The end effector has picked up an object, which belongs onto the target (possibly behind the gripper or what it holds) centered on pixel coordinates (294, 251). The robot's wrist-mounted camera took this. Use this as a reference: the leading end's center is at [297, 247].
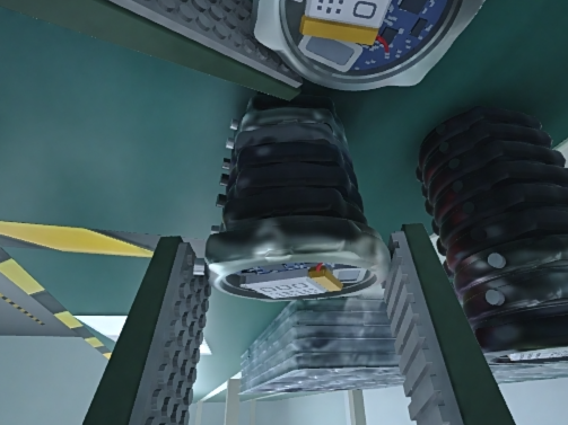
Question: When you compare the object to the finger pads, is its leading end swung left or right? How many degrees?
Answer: 0.1 degrees right
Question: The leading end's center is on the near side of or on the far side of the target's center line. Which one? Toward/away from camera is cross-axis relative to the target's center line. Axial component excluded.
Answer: Near side
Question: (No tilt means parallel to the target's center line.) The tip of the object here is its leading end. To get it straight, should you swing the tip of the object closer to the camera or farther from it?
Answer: farther
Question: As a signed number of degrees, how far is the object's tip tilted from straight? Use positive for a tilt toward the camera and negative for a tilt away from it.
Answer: +4.7°
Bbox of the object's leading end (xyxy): [212, 212, 381, 269]
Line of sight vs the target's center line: 67.3 degrees
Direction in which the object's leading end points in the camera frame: [-0.04, -0.87, 0.50]
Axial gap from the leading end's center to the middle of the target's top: 4.6 mm
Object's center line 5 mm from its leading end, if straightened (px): [297, 265]
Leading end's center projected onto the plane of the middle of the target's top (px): [296, 231]
